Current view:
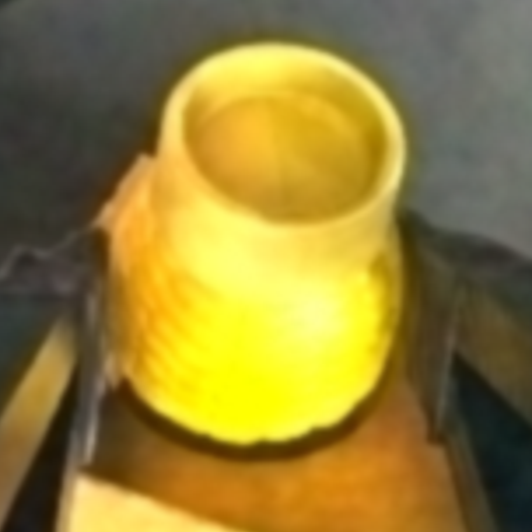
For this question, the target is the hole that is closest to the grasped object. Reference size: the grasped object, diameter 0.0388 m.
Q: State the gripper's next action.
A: Swing the grasped object's tail end 11° to the far side, pivoting on its leading end. Move the grasped object 0.5 mm right. Then push it straight in.
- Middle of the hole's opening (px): (246, 340)
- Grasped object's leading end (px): (246, 316)
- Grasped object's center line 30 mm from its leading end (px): (274, 180)
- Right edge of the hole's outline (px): (391, 361)
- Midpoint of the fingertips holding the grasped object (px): (255, 242)
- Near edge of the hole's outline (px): (228, 461)
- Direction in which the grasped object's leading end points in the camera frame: [-0.07, 0.59, 0.80]
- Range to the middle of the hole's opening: 15.6 cm
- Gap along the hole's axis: 5.1 mm
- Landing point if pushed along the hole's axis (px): (242, 340)
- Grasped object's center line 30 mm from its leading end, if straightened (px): (271, 143)
